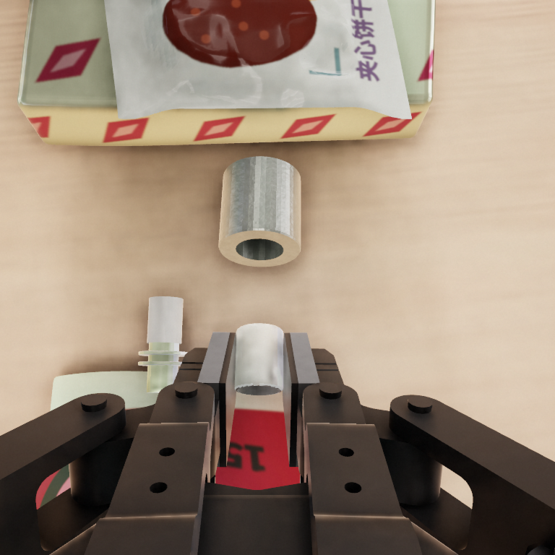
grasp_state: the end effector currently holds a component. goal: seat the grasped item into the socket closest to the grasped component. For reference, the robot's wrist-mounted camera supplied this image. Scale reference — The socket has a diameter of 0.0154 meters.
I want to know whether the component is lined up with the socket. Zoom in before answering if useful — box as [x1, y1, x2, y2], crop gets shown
[130, 230, 380, 480]
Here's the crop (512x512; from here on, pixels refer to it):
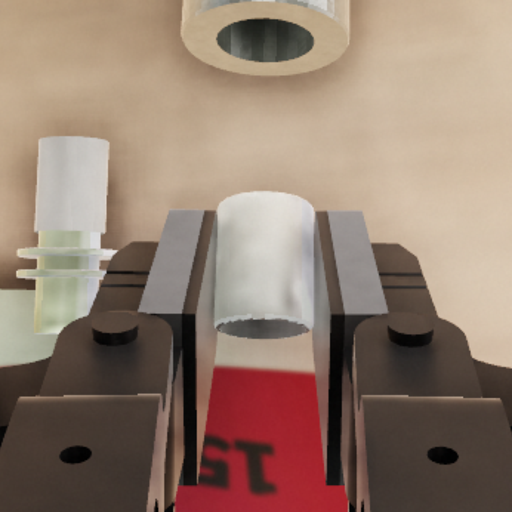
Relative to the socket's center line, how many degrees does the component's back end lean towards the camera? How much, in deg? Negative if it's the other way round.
1
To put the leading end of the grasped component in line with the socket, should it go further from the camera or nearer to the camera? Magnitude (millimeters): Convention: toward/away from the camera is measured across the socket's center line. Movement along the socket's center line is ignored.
nearer, 1.9 mm
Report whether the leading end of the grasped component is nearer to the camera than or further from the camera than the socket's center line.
further
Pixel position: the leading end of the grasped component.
(265, 205)
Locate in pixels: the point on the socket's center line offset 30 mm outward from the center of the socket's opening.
(259, 223)
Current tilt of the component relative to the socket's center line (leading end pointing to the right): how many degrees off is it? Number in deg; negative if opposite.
-1
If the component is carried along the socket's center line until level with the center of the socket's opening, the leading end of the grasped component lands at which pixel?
(270, 46)
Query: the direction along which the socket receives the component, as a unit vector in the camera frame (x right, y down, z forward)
[0.02, -0.92, 0.40]
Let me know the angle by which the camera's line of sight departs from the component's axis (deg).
71°
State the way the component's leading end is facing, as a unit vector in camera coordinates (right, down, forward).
[0.01, -0.91, 0.42]
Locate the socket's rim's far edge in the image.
(264, 62)
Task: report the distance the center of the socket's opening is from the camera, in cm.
17.3 cm
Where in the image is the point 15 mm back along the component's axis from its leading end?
(263, 304)
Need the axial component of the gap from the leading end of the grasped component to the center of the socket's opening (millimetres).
26.6 mm
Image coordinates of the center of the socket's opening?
(265, 41)
